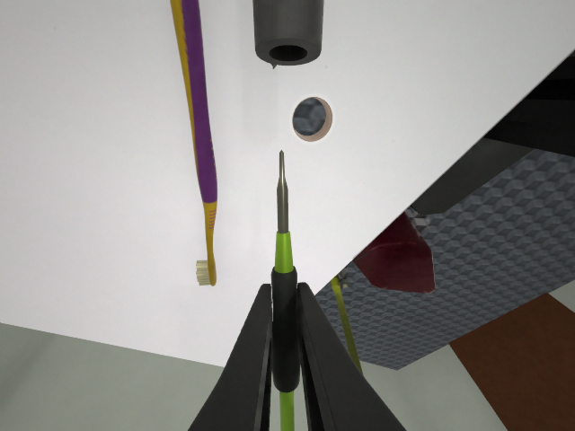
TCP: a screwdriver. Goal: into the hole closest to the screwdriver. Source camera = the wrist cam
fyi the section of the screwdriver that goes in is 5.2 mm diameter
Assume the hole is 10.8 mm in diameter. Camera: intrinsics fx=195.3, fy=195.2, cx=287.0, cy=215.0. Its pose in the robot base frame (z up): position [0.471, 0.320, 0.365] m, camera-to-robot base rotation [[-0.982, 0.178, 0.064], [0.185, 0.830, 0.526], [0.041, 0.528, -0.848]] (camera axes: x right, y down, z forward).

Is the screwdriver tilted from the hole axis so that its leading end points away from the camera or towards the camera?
away

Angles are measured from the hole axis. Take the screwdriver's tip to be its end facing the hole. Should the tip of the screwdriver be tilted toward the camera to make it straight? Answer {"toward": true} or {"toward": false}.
{"toward": true}

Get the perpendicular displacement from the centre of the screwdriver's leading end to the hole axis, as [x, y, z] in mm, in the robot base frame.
[-2.0, 1.3, -4.4]

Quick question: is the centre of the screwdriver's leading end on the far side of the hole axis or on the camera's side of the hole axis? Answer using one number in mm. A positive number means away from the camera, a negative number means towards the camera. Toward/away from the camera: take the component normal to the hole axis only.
-4.6

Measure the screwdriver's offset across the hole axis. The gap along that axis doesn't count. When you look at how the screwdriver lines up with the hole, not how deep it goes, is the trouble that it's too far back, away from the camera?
No

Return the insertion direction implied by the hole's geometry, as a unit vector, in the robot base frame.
[-0.19, -0.96, -0.20]

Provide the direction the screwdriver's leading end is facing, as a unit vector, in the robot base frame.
[-0.17, -0.92, -0.35]

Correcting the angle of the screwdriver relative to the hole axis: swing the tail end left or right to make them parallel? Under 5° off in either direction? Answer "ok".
ok

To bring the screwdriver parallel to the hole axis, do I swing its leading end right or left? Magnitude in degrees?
1° right

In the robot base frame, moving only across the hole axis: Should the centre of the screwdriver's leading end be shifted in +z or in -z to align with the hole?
-z

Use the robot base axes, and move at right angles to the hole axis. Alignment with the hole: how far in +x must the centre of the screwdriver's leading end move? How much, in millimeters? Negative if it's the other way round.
-2.0
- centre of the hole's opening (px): (288, 53)
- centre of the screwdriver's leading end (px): (281, 149)
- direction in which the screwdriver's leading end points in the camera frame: [-0.02, -0.98, -0.19]
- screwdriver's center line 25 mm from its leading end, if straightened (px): (282, 225)
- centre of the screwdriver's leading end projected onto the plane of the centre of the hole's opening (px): (280, 46)
